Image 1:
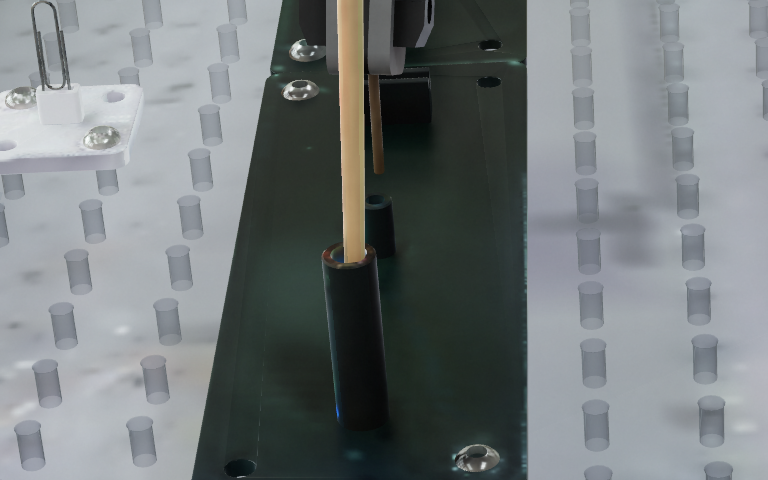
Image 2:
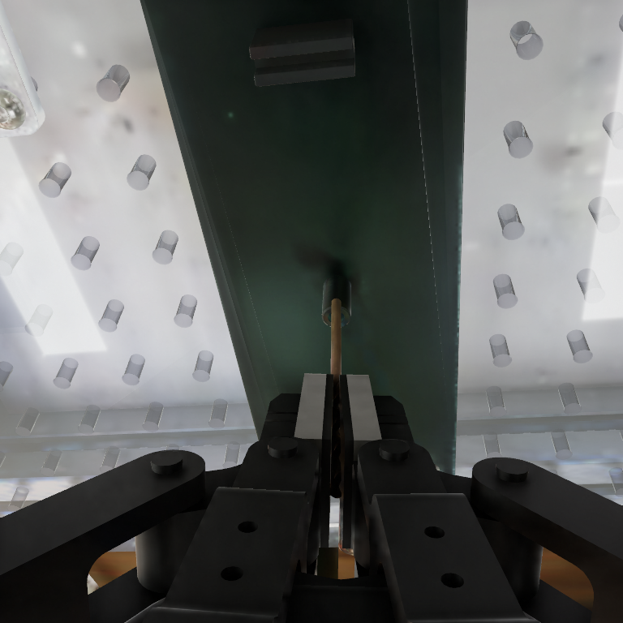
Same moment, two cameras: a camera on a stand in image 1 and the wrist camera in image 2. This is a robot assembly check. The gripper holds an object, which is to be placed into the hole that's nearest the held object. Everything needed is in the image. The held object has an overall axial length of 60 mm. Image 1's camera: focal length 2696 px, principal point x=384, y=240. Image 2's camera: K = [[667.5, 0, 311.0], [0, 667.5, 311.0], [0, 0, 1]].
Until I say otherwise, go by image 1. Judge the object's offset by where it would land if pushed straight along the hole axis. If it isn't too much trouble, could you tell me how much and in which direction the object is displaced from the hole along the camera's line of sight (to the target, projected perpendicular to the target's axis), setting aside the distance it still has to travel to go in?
8.0 mm away from the camera
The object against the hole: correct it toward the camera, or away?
toward the camera
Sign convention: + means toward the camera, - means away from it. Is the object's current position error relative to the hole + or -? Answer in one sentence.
The error is -.
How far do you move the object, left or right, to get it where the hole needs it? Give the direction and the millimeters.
1.5 mm left
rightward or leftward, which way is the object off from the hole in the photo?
rightward
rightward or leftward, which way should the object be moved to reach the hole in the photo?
leftward
